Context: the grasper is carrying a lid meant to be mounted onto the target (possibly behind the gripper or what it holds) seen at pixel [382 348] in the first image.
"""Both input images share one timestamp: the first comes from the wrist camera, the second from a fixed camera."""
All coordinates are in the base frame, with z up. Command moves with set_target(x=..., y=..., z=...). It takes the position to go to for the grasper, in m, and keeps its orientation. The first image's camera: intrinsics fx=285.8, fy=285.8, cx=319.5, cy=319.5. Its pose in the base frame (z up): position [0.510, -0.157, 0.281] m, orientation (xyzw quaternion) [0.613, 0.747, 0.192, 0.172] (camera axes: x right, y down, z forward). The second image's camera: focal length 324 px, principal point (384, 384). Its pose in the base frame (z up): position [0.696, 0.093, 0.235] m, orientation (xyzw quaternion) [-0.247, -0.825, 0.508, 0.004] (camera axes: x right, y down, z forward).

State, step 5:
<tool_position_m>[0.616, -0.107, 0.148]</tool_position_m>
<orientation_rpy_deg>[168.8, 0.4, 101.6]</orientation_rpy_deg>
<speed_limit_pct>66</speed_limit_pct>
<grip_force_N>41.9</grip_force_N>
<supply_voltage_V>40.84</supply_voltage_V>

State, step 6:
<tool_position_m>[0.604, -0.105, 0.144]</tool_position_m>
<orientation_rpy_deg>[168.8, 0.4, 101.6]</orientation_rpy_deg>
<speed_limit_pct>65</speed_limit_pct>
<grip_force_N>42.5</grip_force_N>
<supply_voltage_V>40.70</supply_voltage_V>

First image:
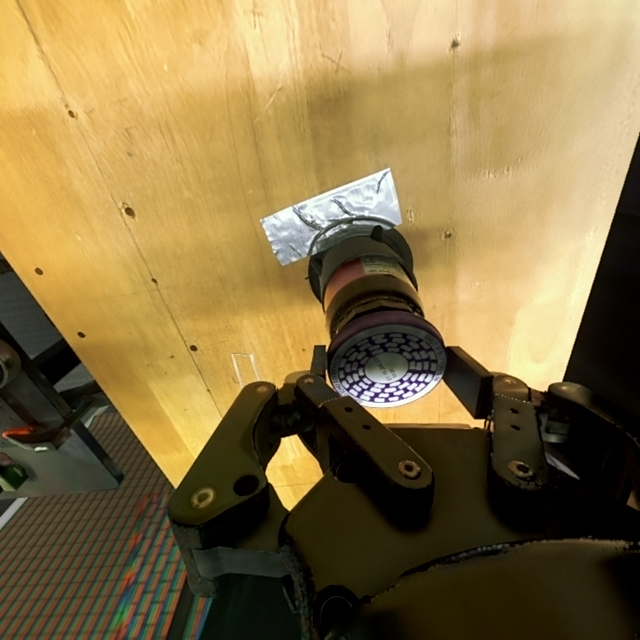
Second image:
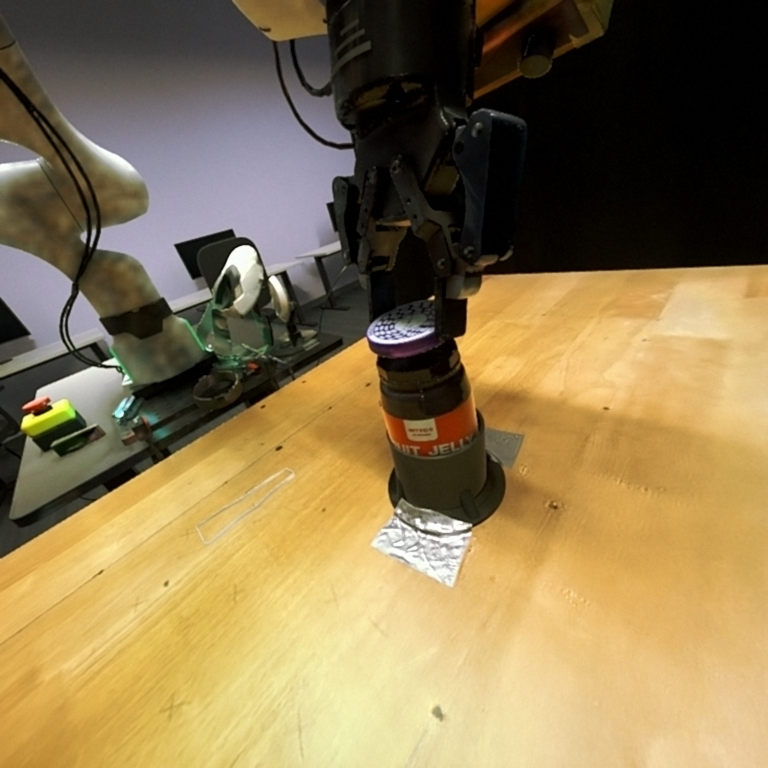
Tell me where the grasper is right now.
[0.604, -0.105, 0.144]
